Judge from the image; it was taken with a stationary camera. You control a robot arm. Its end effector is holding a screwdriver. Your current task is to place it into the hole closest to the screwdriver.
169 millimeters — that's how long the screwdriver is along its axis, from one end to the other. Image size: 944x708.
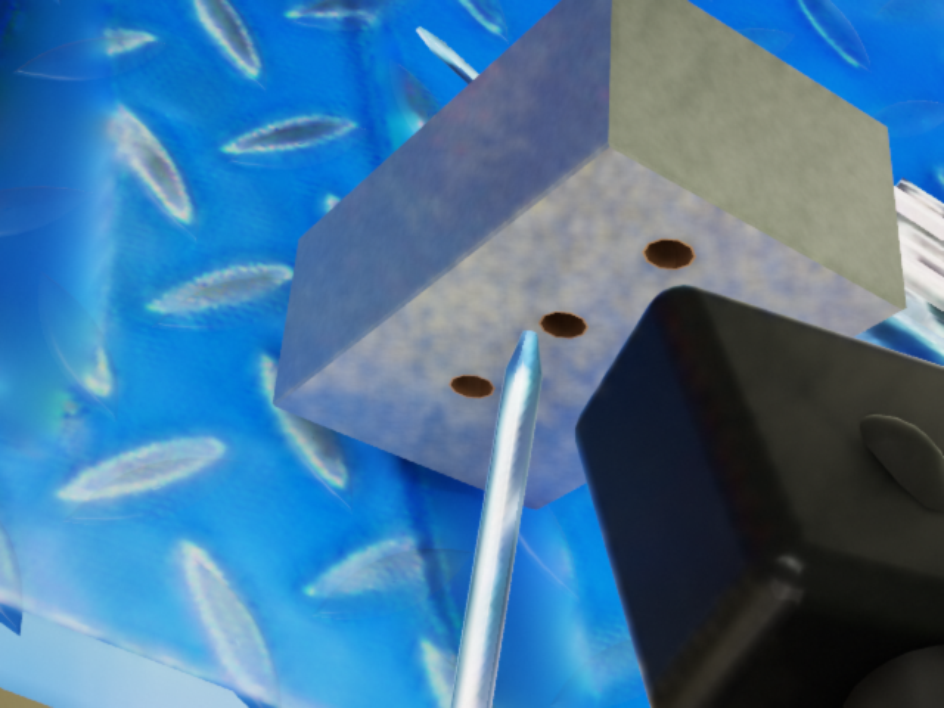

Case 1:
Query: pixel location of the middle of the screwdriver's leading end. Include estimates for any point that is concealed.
x=530, y=332
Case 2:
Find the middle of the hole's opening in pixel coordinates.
x=563, y=325
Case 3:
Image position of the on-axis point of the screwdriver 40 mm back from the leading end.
x=490, y=593
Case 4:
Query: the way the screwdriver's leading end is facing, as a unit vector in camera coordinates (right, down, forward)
[0.16, -0.94, 0.29]
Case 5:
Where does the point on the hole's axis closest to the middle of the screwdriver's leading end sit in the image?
x=562, y=351
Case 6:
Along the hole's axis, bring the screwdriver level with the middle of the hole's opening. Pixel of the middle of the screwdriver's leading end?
x=531, y=306
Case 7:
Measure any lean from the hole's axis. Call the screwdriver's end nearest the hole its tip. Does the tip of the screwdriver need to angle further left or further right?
Further left
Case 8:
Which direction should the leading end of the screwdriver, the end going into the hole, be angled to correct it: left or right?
left
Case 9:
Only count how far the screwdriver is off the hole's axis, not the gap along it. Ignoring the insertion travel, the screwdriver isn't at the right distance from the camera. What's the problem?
It's too close to the camera.
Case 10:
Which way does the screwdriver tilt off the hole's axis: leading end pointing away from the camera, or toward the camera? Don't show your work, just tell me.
toward
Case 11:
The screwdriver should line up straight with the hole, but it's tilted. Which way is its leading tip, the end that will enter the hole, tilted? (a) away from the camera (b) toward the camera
b
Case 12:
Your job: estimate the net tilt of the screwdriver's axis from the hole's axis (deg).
16°
